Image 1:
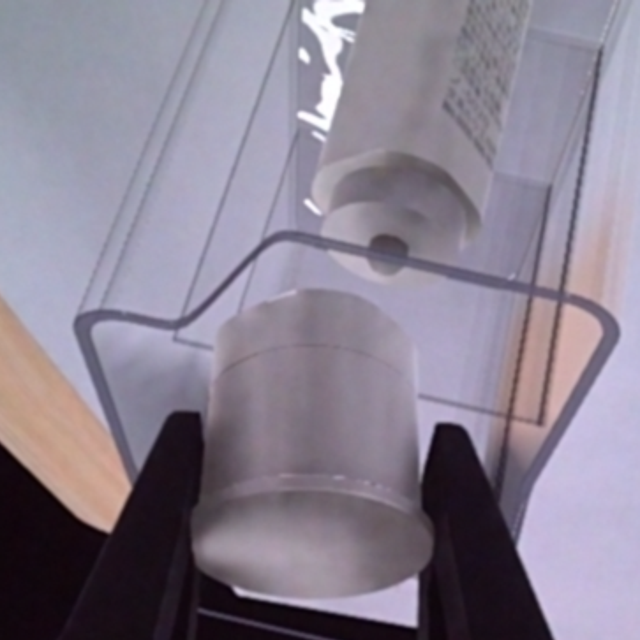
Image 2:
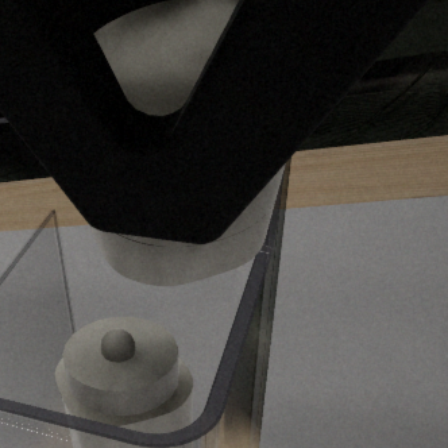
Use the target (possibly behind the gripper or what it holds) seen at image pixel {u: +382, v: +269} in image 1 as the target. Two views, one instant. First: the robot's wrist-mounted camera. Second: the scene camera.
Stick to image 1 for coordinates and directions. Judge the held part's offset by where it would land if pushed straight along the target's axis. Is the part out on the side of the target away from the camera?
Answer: No
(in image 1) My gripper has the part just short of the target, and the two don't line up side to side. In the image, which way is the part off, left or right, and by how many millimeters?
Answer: Left, 5 mm
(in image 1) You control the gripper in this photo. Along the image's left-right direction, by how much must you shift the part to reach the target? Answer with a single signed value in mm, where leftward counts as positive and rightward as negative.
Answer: -5 mm
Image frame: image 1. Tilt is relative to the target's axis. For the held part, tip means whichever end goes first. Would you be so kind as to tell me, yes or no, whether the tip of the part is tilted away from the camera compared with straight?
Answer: Yes
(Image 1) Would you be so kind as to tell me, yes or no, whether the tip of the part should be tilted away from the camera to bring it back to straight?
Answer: No
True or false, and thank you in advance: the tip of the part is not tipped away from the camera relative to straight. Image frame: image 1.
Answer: False
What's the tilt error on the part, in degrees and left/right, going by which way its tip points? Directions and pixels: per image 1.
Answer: 11° left
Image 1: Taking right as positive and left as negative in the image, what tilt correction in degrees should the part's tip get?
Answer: 11°
